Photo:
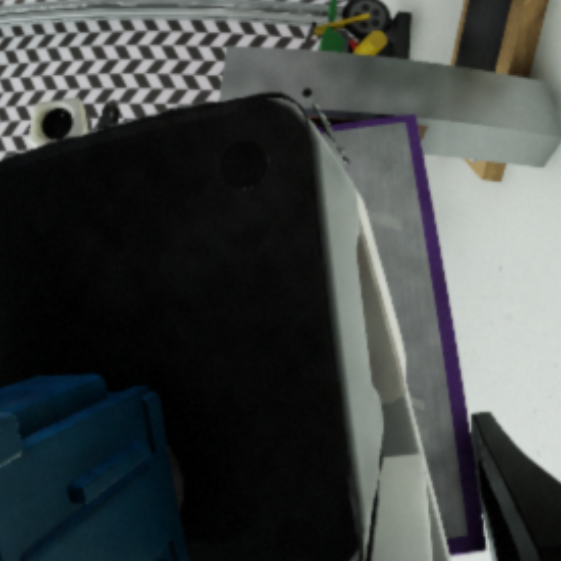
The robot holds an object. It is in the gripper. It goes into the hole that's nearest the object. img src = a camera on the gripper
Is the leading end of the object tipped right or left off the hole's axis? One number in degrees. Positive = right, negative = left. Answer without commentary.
0
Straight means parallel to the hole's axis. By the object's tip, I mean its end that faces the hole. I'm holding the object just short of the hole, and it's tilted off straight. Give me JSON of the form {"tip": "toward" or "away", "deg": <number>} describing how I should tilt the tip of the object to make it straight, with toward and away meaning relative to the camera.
{"tip": "toward", "deg": 6}
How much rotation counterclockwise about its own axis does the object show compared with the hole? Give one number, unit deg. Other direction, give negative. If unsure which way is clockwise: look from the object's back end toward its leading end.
18
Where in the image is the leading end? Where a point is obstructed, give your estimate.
[338, 131]
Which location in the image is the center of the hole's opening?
[338, 127]
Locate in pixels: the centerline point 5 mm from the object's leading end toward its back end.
[339, 138]
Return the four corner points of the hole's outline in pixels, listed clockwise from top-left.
[260, 115], [417, 126], [410, 141], [259, 131]
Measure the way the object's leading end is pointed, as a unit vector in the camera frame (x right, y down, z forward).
[-0.09, -0.87, 0.48]
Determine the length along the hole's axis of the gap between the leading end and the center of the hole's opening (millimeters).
4.2
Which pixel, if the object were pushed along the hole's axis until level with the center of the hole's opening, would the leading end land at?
[338, 124]
